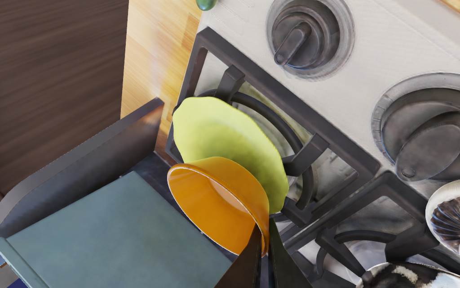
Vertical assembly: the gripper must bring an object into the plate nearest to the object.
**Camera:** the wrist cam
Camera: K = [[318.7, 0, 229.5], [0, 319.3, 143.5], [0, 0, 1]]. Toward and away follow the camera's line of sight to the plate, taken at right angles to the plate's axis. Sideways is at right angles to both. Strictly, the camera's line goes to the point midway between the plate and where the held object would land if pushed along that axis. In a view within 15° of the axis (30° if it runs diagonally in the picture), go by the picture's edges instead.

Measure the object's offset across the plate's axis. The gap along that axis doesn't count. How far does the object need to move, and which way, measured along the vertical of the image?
18.2 mm toward the top

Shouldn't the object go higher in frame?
Yes

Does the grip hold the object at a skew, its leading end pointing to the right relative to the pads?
yes
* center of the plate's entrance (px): (223, 162)

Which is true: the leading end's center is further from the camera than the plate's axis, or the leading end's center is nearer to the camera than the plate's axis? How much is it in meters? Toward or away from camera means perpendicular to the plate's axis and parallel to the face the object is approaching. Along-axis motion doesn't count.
nearer, 0.0006 m

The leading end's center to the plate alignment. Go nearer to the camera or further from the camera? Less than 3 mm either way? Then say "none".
none
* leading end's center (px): (236, 186)
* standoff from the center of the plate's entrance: 0.0063 m
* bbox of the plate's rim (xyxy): [180, 112, 273, 207]
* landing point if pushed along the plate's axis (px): (241, 180)

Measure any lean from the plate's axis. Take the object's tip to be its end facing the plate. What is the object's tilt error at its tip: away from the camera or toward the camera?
The tip is off by 6° toward the camera.

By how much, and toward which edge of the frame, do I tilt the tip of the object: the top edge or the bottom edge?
4° toward the bottom edge

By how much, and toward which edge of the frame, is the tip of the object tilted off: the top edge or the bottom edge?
4° toward the top edge
